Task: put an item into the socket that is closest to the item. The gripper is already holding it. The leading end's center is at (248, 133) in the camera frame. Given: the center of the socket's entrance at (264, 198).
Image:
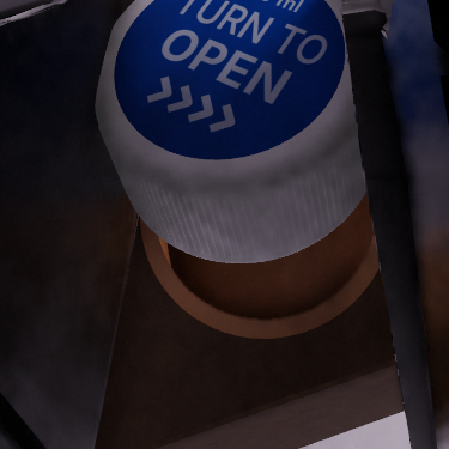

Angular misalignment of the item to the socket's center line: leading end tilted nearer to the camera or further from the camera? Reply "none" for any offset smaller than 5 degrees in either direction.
nearer

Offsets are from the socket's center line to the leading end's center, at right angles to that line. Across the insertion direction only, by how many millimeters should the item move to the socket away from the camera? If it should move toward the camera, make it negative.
+5.0 mm

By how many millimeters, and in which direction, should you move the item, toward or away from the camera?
5.0 mm away from the camera

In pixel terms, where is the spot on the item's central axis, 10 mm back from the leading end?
(235, 82)

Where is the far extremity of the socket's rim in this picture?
(240, 101)

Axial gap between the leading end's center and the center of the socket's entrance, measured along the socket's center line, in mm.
30.0 mm

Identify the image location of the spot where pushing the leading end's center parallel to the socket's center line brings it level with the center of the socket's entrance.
(273, 232)

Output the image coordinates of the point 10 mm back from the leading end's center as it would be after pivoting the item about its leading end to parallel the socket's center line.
(238, 91)

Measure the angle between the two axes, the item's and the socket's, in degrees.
7 degrees
